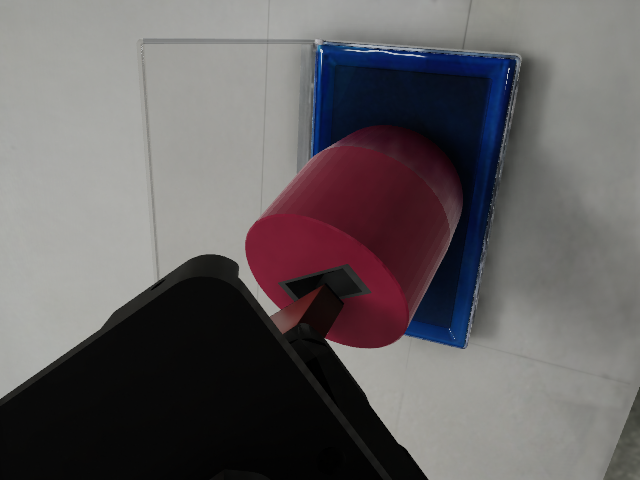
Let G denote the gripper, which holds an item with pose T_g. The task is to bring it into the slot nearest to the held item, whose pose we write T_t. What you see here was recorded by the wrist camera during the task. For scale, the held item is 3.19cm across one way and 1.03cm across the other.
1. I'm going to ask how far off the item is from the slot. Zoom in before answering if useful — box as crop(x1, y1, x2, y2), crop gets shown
crop(190, 220, 360, 390)
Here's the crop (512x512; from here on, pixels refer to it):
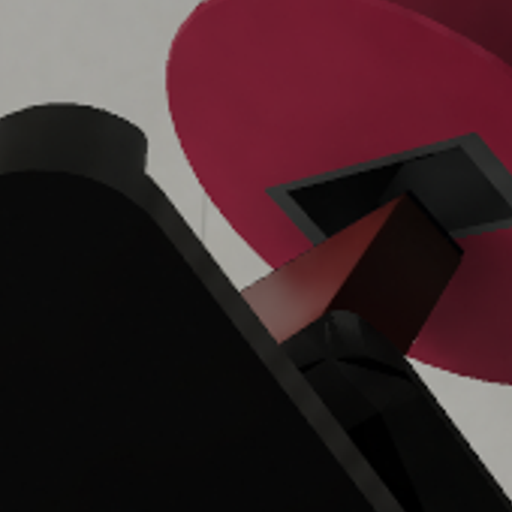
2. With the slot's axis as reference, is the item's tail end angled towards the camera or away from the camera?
towards
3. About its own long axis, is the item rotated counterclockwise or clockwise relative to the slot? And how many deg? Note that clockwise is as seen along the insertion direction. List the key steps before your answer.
Across its leading end, its midline runs from [320, 239] to [376, 302]
Matched to the slot, that would run from [323, 237] to [372, 304]
So it's rolled about 7° counterclockwise
Final answer: counterclockwise, 7°
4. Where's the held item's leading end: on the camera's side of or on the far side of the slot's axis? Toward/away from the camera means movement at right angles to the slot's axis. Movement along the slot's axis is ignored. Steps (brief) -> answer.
Leading end at [348, 271], slot at [396, 203]
Gap along the axis ≈ 6.9 mm
Pushed straight in, it lands at [376, 229]
Its miss has a component of 33.1 px away from the camera
Scale that way ≈ 4.41 px/mm
Offset = 33.1 / 4.41 = 7.5 mm
Final answer: far side
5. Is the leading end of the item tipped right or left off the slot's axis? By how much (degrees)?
0°
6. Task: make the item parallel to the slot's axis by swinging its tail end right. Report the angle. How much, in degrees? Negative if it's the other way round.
0
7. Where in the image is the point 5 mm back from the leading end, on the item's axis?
[330, 296]
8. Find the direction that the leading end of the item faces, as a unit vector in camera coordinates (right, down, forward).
[0.38, -0.49, 0.79]
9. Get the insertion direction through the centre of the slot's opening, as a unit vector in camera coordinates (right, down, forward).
[0.48, -0.65, 0.59]
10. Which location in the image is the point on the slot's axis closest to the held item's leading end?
[367, 245]
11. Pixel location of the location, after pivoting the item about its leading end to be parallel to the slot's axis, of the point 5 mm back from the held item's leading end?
[327, 302]
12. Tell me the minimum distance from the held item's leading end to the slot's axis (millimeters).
7.5 mm
